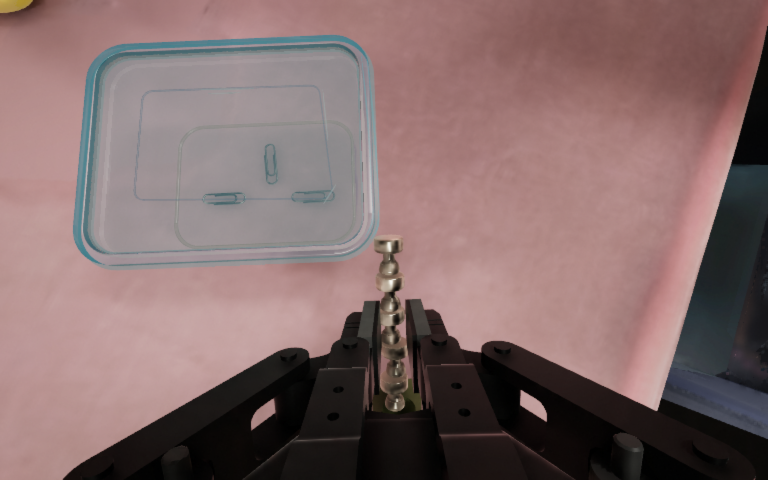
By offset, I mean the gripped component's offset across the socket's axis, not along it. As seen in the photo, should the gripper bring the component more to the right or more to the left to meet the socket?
It should bring it more to the right.

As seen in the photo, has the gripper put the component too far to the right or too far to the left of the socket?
It has put it too far to the left.

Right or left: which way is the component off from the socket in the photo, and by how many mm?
Left, 1.8 mm

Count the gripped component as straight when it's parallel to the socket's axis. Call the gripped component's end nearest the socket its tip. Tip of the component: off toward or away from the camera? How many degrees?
Toward, 12°

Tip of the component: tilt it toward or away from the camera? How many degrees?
Away, 12°

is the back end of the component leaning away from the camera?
yes
